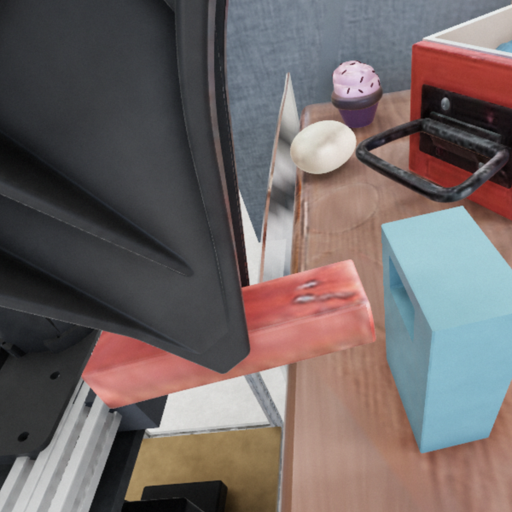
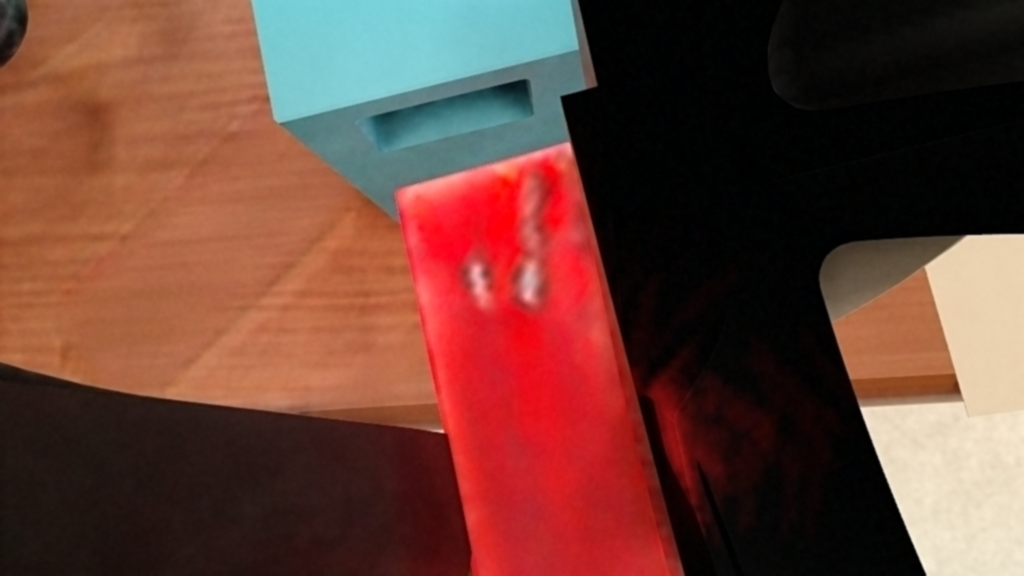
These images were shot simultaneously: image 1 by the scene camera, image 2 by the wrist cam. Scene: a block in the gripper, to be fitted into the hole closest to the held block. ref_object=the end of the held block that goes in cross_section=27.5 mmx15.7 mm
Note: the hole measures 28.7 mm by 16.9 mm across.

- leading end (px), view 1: [364, 298]
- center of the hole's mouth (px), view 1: [400, 298]
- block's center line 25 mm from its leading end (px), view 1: [289, 317]
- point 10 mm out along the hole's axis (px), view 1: [373, 304]
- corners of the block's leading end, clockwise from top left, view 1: [352, 257], [371, 302], [377, 343], [359, 295]
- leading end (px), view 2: [492, 172]
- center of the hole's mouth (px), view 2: [449, 118]
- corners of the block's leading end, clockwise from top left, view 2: [390, 187], [574, 135], [586, 160], [426, 203]
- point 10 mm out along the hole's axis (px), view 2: [462, 174]
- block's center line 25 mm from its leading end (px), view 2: [528, 333]
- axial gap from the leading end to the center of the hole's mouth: 13.7 mm
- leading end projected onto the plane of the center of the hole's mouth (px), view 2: [473, 89]
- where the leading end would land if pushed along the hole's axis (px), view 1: [406, 288]

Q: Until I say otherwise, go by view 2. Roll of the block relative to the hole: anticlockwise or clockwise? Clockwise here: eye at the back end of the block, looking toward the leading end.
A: anticlockwise

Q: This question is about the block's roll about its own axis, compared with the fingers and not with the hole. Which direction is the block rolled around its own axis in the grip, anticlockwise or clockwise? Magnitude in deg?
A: anticlockwise, 2°

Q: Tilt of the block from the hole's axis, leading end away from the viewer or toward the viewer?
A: toward

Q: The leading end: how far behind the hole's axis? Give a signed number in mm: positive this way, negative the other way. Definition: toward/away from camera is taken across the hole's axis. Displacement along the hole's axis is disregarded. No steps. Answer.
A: -9.4

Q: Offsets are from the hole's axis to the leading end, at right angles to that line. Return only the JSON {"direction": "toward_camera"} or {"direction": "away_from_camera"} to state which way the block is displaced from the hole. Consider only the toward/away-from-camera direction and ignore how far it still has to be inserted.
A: {"direction": "toward_camera"}
